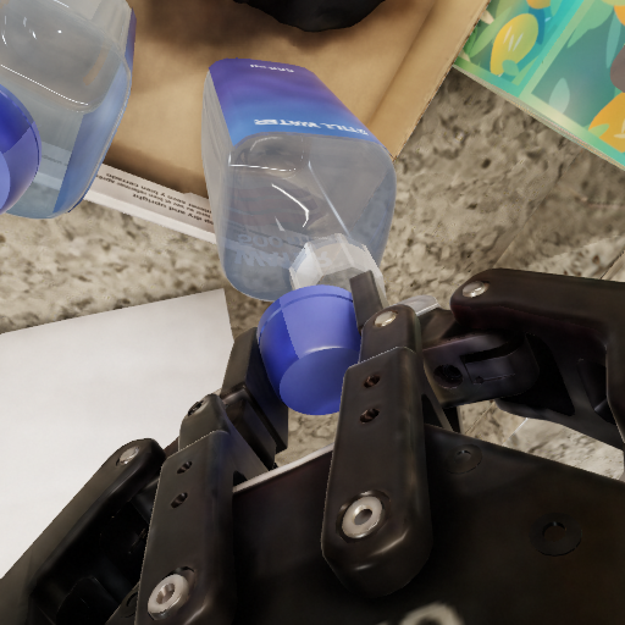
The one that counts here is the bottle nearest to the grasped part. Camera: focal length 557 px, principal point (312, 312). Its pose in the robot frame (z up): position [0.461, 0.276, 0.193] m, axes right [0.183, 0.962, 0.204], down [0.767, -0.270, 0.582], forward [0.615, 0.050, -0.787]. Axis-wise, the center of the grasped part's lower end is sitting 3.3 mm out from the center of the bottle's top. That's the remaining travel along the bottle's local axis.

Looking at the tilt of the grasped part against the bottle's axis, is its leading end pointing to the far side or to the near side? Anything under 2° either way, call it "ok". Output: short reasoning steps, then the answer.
If it were straight, the grasped part would be seen about 40° from end-on
It's seen about 44° from end-on
Its tail end leans 44 - 40 = 4° to the far side, so its leading end points to the near side
So: Near side
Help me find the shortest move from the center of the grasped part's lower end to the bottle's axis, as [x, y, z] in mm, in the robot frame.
[-3.2, 10.8, 0.0]
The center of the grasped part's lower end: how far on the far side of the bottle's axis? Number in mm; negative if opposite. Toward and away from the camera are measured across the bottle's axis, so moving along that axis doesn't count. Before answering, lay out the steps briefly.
Leading end at (312, 327), bottle at (344, 301)
Gap along the axis ≈ 3.3 mm
Pushed straight on, it lands at (309, 320)
Its miss has a component of 5.0 px to the far side
Scale that way ≈ 2.73 px/mm
Offset = 5.0 / 2.73 = 1.8 mm
So: +1.8
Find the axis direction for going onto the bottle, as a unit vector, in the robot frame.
[0.00, 0.00, -1.00]
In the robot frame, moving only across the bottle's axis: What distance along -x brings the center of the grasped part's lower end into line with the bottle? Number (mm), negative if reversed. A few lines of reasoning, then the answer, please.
Move right ≈ 11.1 mm, along [-0.12, 0.99, 0.00]
Move to the far side ≈ -1.8 mm, along [0.99, 0.12, 0.00]
x: 11.1 × -0.12 + -1.8 × 0.99 = -3.1 mm
So: +3.1
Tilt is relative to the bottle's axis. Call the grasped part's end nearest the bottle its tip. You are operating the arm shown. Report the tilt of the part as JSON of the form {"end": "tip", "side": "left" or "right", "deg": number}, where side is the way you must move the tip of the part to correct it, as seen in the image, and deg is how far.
{"end": "tip", "side": "left", "deg": 2}
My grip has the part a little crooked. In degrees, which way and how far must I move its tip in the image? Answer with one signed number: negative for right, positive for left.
2°
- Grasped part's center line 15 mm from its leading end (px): (322, 365)
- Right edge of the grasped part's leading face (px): (365, 308)
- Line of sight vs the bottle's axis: 38°
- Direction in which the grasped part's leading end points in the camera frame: [-0.19, -0.64, 0.74]
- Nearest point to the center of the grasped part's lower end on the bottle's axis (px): (347, 308)
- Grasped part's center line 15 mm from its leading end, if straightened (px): (323, 361)
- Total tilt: 5°
